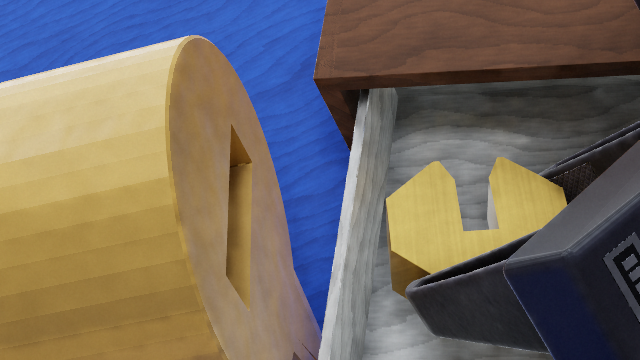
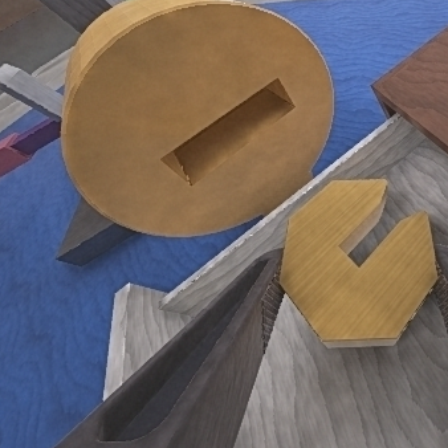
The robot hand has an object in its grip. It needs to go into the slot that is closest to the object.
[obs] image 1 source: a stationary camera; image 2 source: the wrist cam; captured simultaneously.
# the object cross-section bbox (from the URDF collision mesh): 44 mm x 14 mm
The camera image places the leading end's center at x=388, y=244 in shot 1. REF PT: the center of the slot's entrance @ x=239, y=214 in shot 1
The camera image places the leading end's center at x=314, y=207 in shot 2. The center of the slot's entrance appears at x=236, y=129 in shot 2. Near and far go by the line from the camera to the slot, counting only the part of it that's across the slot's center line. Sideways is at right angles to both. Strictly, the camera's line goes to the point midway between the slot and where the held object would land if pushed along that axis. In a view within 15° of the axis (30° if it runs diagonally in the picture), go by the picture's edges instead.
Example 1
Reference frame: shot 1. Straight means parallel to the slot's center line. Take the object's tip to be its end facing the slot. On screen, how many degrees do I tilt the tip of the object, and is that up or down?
8°, down
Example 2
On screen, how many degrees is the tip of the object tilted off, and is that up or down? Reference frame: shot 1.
8°, up
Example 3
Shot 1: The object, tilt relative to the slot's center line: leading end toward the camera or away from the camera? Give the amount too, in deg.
toward, 12 degrees
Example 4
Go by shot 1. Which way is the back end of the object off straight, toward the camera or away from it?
Away from the camera, by 12°.
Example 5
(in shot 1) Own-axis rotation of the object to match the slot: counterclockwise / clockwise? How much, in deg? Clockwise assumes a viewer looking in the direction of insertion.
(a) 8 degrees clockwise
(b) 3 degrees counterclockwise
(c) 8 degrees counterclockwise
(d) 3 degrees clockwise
c
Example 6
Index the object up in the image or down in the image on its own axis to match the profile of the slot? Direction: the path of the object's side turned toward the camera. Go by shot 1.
down
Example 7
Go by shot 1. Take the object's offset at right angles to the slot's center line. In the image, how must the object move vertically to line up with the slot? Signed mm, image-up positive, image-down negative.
+14.2 mm
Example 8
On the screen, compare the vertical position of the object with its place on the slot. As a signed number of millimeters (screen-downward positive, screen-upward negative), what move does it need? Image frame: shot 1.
-14.2 mm
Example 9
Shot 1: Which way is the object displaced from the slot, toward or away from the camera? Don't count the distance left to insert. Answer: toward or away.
away
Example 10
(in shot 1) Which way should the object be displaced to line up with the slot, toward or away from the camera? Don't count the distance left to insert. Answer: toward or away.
toward
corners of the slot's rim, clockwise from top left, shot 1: x=231, y=123, x=252, y=162, x=249, y=312, x=225, y=275
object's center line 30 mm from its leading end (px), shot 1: x=510, y=236
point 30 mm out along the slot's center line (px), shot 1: x=362, y=188
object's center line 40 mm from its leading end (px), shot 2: x=405, y=300
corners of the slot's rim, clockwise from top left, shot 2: x=159, y=159, x=278, y=77, x=295, y=107, x=191, y=186
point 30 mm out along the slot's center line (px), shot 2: x=274, y=169
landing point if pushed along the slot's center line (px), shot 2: x=275, y=167
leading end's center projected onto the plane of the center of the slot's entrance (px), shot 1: x=275, y=267
